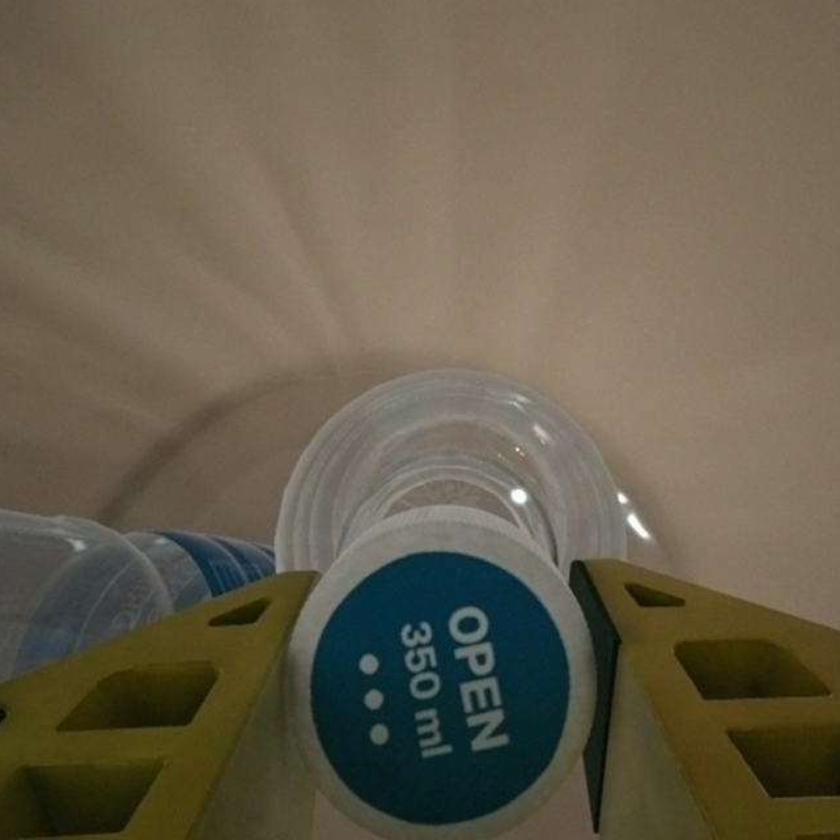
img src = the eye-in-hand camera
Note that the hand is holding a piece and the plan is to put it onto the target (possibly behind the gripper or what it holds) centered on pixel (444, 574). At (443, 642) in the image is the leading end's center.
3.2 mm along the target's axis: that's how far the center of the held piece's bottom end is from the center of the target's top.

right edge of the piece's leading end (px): (578, 641)
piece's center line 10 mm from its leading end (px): (442, 669)
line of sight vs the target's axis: 7°
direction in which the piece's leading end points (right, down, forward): [-0.03, 0.13, 0.99]
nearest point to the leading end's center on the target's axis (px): (444, 577)
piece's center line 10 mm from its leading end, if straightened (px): (441, 663)
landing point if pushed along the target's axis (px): (444, 636)
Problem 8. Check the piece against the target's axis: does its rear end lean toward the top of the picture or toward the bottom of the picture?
down
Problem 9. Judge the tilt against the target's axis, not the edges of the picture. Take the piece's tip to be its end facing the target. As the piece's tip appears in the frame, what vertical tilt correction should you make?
Tip tilted down
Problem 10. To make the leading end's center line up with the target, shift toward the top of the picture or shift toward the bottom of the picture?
up
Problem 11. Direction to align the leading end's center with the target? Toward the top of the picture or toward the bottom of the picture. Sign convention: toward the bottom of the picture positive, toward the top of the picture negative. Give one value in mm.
-7.0
